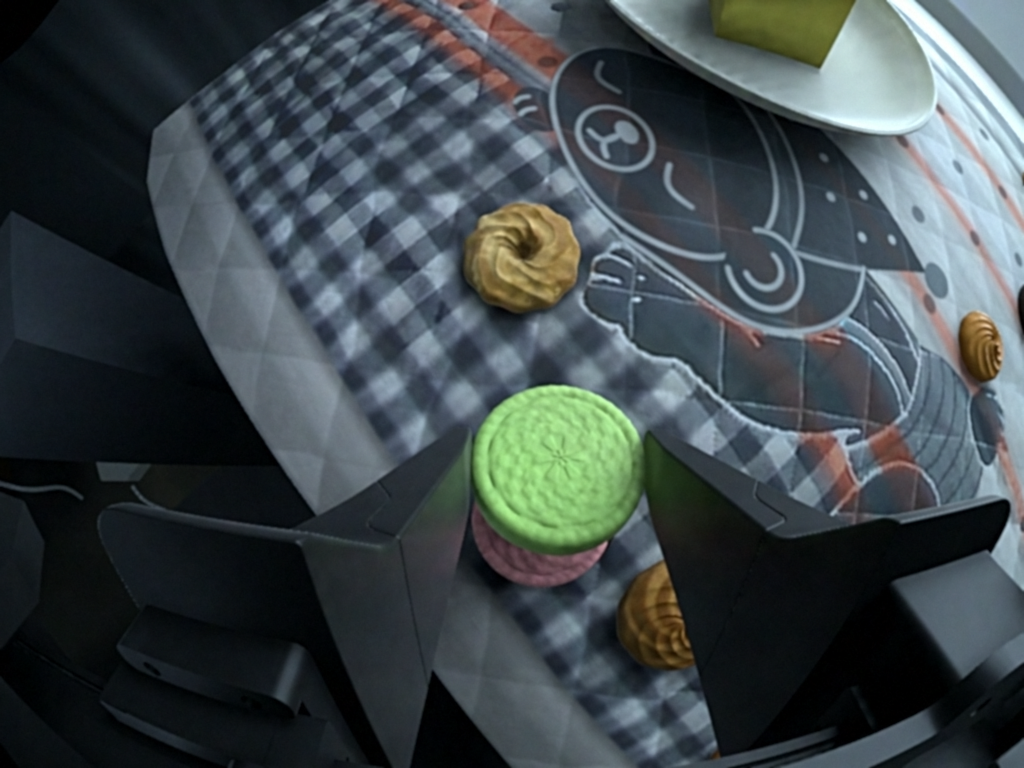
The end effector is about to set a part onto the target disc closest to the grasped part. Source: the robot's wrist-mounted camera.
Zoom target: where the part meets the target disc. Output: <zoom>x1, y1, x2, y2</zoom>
<zoom>300, 280, 740, 720</zoom>
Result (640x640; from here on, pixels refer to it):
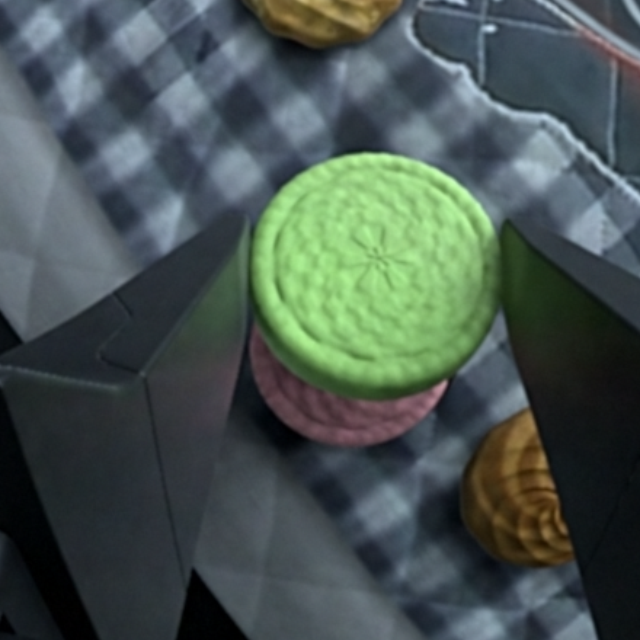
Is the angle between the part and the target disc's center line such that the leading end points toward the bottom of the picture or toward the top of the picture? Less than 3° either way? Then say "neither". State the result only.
Down
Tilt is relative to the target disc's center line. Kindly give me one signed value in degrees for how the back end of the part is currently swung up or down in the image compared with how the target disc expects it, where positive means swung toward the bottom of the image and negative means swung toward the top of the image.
-25°
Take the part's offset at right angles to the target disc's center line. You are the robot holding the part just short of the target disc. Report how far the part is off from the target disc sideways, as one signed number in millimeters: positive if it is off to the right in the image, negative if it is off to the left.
+3.6 mm
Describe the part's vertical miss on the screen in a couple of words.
Too far up
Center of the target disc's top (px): (351, 350)
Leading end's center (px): (372, 283)
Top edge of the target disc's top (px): (351, 249)
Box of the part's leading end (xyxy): [250, 179, 491, 402]
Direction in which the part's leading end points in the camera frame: [-0.01, 0.56, 0.83]
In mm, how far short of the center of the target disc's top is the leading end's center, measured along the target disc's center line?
Unclear from nearly end-on: about 8 to 22 mm. A look from the side would settle it.
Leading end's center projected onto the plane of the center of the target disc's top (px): (370, 280)
